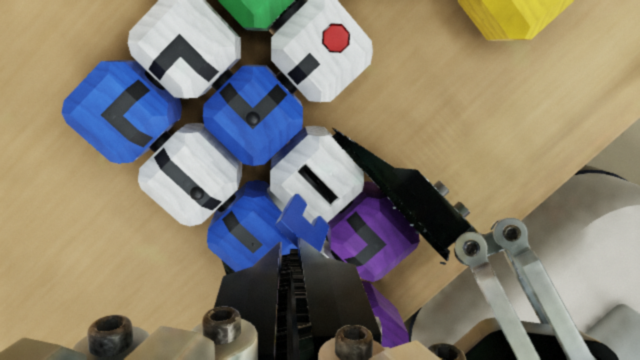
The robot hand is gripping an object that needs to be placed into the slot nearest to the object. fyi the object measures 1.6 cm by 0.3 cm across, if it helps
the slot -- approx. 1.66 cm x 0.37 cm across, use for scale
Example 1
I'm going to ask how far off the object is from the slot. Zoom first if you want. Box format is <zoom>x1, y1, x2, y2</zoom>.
<zoom>250, 140, 370, 260</zoom>
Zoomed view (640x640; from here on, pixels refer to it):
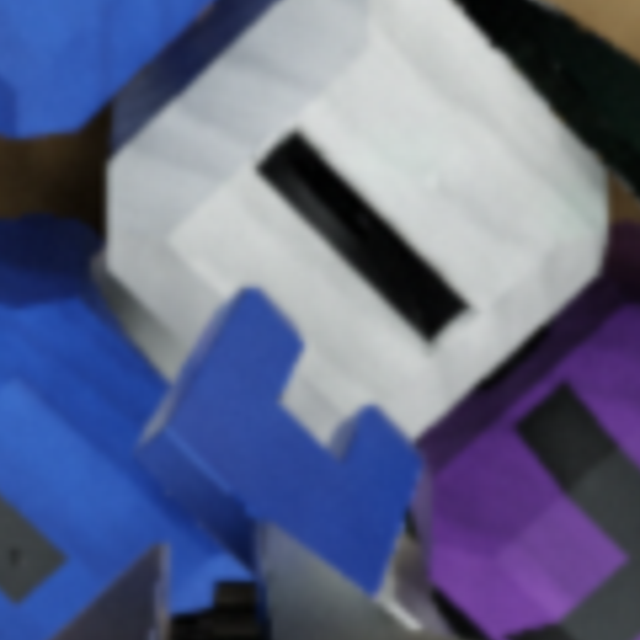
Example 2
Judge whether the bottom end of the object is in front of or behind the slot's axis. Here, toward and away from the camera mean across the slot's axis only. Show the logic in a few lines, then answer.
Leading end at (329, 367), slot at (363, 240)
Gap along the axis ≈ 8.1 mm
Pushed straight in, it lands at (321, 327)
Its miss has a component of 74.8 px away from the viewer
Scale that way ≈ 14.44 px/mm
Offset = 74.8 / 14.44 = 5.2 mm
So: Behind
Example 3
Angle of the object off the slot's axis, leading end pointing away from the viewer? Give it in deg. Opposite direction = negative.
-3
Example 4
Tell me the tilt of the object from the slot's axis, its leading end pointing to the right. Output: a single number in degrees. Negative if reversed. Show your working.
Leading end at (329, 367)
20 mm back along its center line: (258, 522)
If it were straight, that would be at (352, 488)
The difference has a component of 99.3 px to the left
At about 18.11 px/mm, that's 99.3 / 18.11 = 5.5 mm
Its tail end leans asin(5.5 / 20) = 16° that way, so its leading end points to the right
So: 16
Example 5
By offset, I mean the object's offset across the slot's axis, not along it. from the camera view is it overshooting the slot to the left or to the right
to the left
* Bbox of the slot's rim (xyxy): [253, 131, 471, 346]
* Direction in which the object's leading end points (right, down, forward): [0.18, -0.37, 0.91]
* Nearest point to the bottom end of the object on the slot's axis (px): (373, 277)
